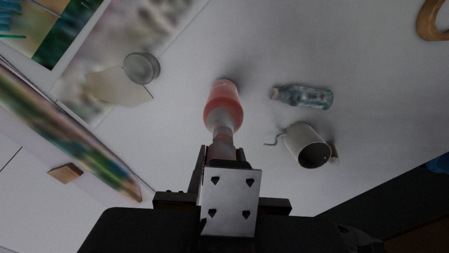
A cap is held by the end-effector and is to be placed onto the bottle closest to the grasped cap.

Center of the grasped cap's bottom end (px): (221, 152)
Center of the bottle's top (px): (223, 142)
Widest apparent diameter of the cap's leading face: 30 px
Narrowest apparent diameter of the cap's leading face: 22 px
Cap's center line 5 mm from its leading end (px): (221, 156)
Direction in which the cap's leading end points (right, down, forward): [-0.01, -0.56, 0.83]
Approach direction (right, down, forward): [-0.01, -0.44, 0.90]
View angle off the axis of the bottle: 32°
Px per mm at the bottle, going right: 0.9
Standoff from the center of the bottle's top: 1.53 cm
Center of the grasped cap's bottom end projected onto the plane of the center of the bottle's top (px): (221, 144)
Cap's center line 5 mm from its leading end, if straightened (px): (221, 155)
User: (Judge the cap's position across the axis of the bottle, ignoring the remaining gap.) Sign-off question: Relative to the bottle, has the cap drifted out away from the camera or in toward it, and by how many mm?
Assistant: Out away from the camera, 2.8 mm
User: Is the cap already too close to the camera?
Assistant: No
